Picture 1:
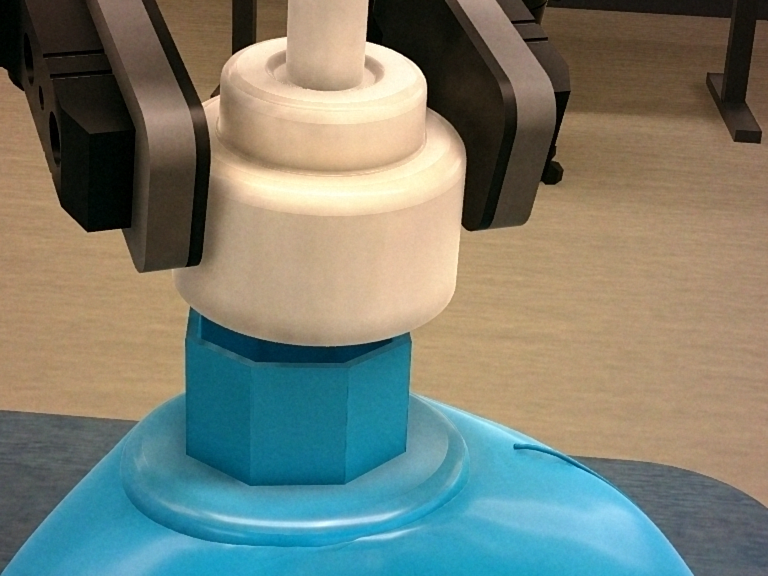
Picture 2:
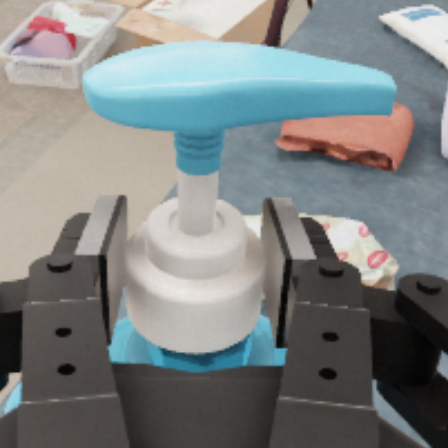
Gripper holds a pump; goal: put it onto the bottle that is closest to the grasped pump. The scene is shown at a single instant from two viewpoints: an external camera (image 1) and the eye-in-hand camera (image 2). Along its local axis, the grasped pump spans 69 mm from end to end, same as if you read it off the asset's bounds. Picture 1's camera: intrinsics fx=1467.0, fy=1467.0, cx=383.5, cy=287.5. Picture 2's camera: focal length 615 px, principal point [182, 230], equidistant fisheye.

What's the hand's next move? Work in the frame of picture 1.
Swing the pump's upper end 8.0° to the far side, pivoting on its leading end. Move the pump 1.9 mm left. Then guide it straight on.
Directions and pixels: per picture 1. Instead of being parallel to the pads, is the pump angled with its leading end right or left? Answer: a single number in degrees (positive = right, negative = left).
0.1
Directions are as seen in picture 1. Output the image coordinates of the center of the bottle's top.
[298, 320]
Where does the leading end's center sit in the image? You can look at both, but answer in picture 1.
[314, 270]
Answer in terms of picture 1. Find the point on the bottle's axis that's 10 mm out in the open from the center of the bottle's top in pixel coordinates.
[300, 247]
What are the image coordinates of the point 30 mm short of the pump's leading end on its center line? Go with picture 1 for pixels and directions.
[326, 44]
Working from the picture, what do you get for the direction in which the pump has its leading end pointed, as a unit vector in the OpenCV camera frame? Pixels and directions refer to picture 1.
[-0.07, 0.86, 0.50]
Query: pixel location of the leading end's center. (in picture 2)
[193, 303]
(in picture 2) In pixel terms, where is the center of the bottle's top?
[200, 320]
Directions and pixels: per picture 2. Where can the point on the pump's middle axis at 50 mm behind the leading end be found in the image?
[199, 136]
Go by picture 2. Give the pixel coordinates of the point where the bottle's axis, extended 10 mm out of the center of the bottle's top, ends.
[200, 297]
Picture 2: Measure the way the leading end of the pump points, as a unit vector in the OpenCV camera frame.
[-0.01, 0.79, 0.61]
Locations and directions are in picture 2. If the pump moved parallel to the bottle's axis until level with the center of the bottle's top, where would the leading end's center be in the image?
[193, 318]
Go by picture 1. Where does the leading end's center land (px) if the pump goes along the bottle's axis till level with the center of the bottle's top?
[313, 321]
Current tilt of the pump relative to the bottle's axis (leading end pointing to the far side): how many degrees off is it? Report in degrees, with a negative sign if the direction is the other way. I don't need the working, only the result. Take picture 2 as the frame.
-7.9
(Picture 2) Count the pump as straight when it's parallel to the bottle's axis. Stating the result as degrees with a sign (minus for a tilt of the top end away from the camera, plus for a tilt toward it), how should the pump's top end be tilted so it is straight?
+7.9°
